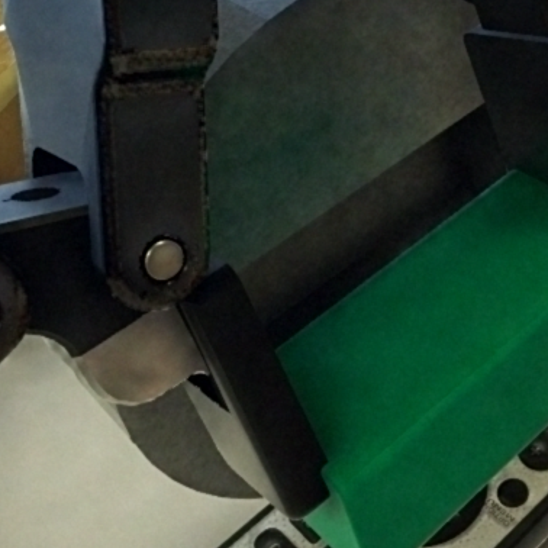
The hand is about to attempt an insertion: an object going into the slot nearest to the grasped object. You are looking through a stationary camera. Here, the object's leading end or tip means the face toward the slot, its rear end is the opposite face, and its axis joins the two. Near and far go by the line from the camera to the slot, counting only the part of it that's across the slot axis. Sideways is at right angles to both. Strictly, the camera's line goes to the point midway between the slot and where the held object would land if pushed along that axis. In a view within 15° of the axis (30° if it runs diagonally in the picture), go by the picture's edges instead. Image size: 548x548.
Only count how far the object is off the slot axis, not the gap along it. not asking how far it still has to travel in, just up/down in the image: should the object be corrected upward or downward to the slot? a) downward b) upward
b

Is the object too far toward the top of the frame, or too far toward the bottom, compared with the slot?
Too far toward the bottom

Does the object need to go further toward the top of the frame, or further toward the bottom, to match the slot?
Further toward the top

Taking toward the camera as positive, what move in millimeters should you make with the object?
-9.7 mm

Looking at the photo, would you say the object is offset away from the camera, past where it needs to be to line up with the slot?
No
